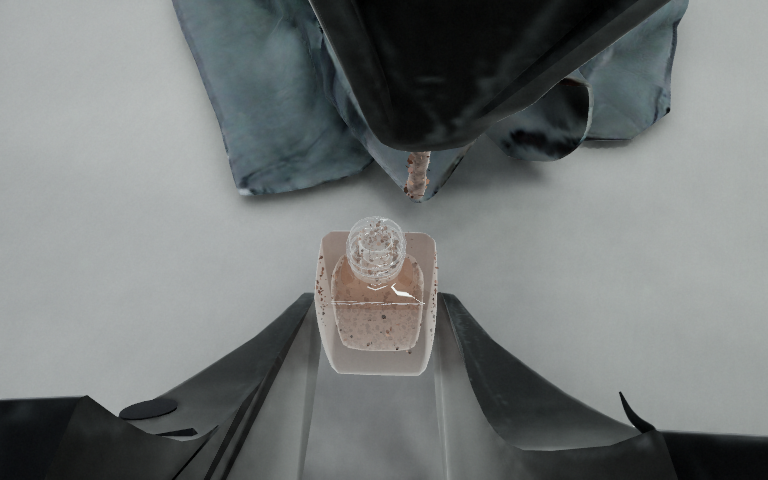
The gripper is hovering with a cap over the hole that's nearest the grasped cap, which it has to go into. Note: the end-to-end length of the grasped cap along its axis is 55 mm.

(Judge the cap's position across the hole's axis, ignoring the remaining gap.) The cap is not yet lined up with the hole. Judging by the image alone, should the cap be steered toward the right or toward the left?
Toward the left
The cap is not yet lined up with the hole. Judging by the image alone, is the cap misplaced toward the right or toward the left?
Toward the right
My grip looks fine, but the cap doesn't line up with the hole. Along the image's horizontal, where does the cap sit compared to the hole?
To the right of it.
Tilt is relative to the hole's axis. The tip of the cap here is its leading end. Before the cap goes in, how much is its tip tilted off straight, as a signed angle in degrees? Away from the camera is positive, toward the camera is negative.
+8°
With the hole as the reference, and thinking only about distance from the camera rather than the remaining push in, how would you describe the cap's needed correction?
Closer to the camera
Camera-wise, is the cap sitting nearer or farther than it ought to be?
farther
